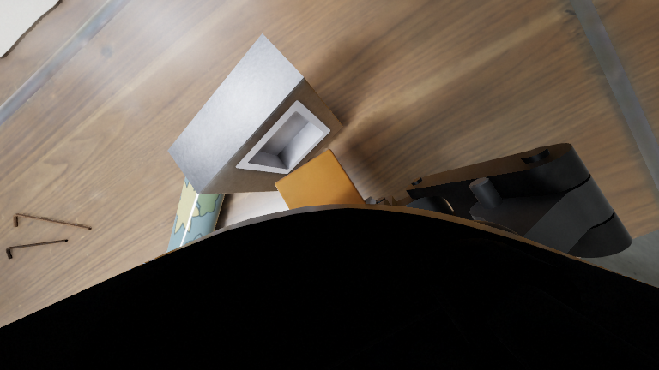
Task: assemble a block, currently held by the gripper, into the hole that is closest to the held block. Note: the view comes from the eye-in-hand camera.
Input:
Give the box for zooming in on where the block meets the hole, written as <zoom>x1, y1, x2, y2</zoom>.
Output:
<zoom>200, 60, 360, 220</zoom>
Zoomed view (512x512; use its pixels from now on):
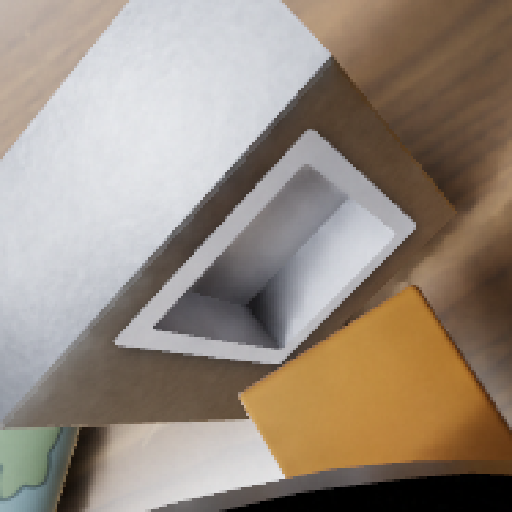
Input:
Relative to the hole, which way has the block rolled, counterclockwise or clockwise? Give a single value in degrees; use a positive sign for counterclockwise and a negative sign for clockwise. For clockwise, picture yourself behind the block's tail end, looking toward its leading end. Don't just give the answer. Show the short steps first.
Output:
Across its leading end, its midline runs from [282, 403] to [433, 308]
Matched to the hole, that would run from [287, 403] to [431, 306]
So it's rolled about 8° clockwise
Answer: -8
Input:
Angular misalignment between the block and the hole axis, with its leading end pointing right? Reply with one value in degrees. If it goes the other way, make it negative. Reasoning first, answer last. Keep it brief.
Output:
Leading end at [357, 356]
20 mm back along its center line: [399, 430]
If it were straight, that would be at [412, 421]
The difference has a component of 15.4 px left
At about 4.42 px/mm, that's 15.4 / 4.42 = 3.5 mm
Its tail end leans asin(3.5 / 20) = 10° that way, so its leading end points right
Answer: +10
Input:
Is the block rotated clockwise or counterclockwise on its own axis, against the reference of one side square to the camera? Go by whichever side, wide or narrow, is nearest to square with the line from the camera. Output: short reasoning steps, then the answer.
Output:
Across its leading end, its midline runs from [282, 403] to [433, 308]
Square to the camera, that would run from [278, 401] to [434, 312]
So it's rolled about 9° counterclockwise
Answer: counterclockwise
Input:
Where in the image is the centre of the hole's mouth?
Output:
[290, 275]
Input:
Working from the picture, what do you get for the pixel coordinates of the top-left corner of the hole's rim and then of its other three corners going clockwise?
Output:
[305, 162], [396, 234], [281, 350], [150, 329]
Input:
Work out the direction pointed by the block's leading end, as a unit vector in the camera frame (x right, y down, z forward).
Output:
[-0.50, -0.85, 0.16]
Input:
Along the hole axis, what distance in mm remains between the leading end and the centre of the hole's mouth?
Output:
25.7 mm
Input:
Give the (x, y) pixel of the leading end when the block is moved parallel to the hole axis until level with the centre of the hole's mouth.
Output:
[290, 277]
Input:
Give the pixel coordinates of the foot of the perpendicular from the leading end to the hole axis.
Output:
[358, 354]
